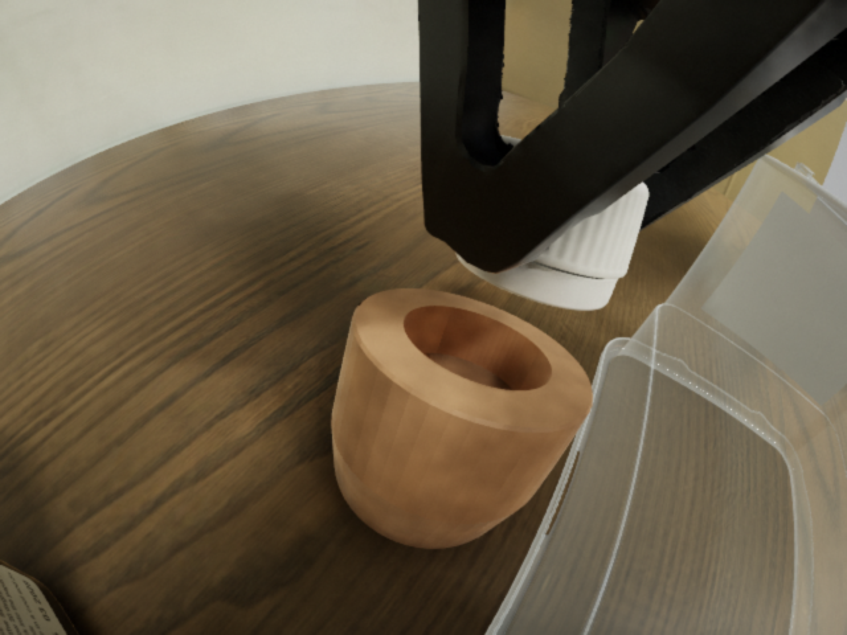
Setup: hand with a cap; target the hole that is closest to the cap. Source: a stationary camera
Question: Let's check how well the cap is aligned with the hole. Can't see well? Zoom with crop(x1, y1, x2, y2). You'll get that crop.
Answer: crop(310, 150, 660, 500)
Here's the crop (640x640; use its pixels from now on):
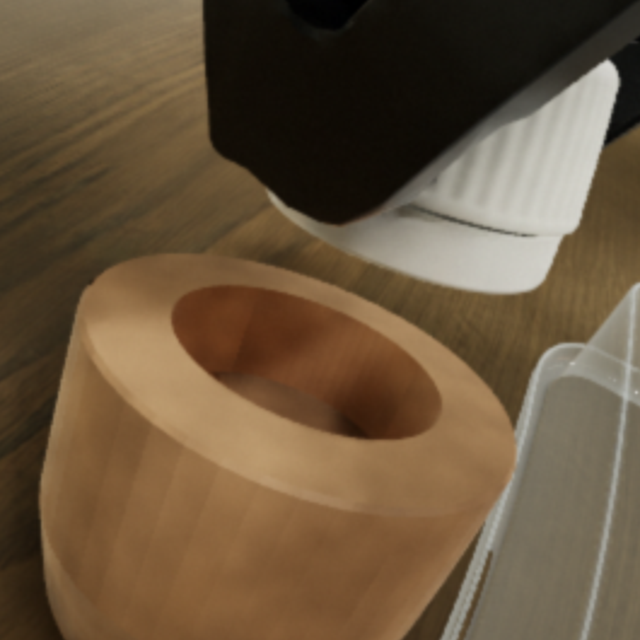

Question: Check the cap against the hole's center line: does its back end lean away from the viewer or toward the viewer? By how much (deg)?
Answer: 7 degrees toward

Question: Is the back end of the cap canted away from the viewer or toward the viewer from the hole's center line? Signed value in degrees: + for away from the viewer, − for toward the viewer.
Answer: -7

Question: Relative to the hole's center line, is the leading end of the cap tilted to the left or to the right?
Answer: Right

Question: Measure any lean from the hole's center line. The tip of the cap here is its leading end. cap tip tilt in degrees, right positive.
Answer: 3

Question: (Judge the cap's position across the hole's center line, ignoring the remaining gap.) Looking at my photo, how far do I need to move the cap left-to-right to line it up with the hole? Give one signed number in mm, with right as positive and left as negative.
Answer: -4.3 mm

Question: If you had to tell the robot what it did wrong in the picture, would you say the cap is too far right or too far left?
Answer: I'd say it's too far right.

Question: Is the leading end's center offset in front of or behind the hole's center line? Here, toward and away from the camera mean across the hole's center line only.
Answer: In front

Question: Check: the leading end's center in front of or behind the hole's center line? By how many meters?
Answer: 0.0019 m in front
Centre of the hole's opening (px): [310, 351]
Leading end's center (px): [407, 222]
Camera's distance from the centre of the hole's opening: 7.4 cm
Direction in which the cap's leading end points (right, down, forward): [-0.19, 0.85, 0.48]
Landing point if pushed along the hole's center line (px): [344, 373]
